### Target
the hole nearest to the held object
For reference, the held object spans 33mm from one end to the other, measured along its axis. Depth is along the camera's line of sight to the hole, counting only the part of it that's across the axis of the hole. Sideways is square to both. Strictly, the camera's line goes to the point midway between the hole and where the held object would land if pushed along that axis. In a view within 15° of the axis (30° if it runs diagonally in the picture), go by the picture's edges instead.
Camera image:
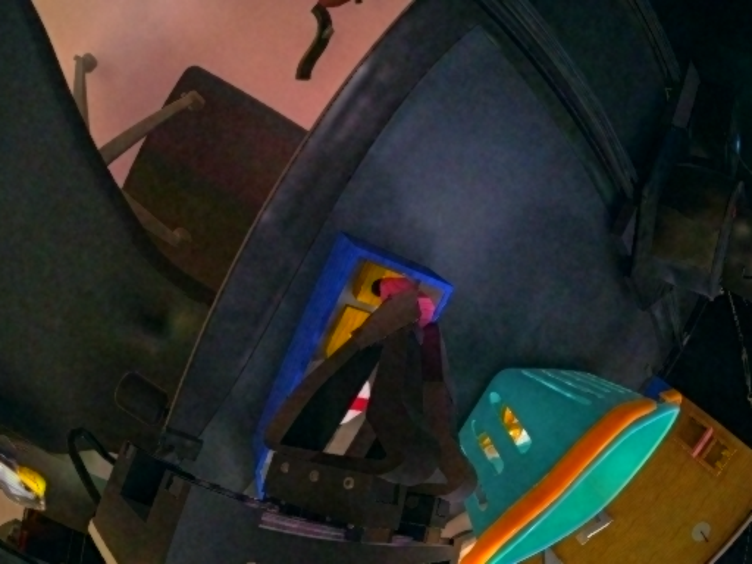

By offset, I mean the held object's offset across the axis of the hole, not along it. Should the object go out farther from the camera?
Yes
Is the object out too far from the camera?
No
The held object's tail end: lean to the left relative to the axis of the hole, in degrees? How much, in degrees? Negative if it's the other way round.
-2
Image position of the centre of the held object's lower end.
(386, 283)
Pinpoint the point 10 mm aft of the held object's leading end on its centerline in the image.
(395, 292)
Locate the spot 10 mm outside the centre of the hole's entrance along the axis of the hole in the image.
(387, 295)
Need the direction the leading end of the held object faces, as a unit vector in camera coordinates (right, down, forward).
[-0.40, -0.41, 0.82]
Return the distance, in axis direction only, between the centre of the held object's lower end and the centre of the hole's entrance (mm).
9 mm
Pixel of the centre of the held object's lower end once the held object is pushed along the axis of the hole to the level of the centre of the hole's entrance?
(380, 277)
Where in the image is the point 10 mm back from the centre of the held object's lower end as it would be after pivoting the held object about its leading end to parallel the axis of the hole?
(393, 291)
